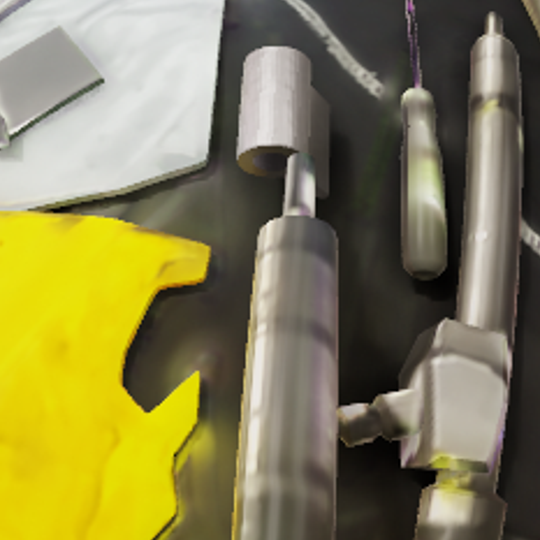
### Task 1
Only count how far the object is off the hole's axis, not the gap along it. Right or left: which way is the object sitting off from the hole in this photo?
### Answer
right
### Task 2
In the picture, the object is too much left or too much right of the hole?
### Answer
Too much right
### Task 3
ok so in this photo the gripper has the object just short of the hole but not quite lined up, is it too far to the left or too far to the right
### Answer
too far to the right
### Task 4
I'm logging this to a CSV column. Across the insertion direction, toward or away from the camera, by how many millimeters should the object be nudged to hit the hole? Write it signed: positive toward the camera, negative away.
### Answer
-4.3
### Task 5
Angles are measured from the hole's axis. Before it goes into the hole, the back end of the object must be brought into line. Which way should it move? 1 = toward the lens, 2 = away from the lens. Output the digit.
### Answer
2
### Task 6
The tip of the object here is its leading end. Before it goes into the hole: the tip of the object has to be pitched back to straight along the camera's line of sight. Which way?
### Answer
Toward the lens
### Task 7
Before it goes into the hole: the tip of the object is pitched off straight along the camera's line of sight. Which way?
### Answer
Away from the lens
